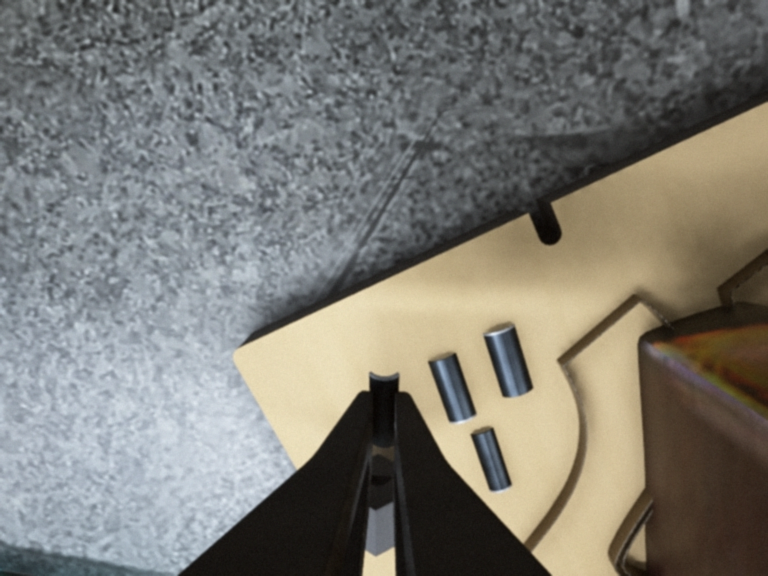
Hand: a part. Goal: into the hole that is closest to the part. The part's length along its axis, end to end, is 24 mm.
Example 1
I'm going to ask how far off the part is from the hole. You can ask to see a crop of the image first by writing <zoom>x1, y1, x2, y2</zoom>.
<zoom>300, 360, 460, 520</zoom>
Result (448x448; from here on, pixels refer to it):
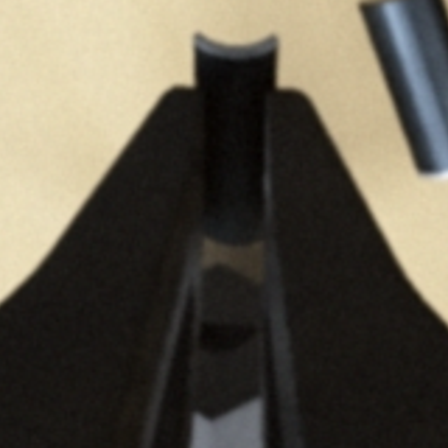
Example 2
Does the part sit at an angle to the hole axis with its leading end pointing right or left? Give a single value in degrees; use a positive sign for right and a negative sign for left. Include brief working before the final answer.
Leading end at (235, 236)
20 mm back along its center line: (235, 78)
If it were straight, that would be at (236, 76)
The difference has a component of 0.5 px left
At about 12.47 px/mm, that's 0.5 / 12.47 = 0.0 mm
Its rear end leans asin(0.0 / 20) = 0° that way
Answer: 0
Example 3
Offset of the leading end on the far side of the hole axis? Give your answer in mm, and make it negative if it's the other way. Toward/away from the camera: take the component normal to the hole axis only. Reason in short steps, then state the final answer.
Leading end at (235, 236), hole at (215, 337)
Gap along the axis ≈ 8.3 mm
Pushed straight in, it lands at (234, 294)
Its miss has a component of 42.8 px to the far side
Scale that way ≈ 9.69 px/mm
Offset = 42.8 / 9.69 = 4.4 mm
Answer: +4.4
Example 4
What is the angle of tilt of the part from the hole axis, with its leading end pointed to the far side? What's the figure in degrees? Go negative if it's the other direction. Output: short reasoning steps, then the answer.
If it were straight, the part would be seen about 38° from end-on
It's seen about 37° from end-on
Its rear end leans 38 - 37 = 1° to the near side, so its leading end points to the far side
Answer: +1
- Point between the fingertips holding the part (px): (235, 143)
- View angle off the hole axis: 34°
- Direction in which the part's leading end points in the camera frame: [0.00, 0.82, 0.57]
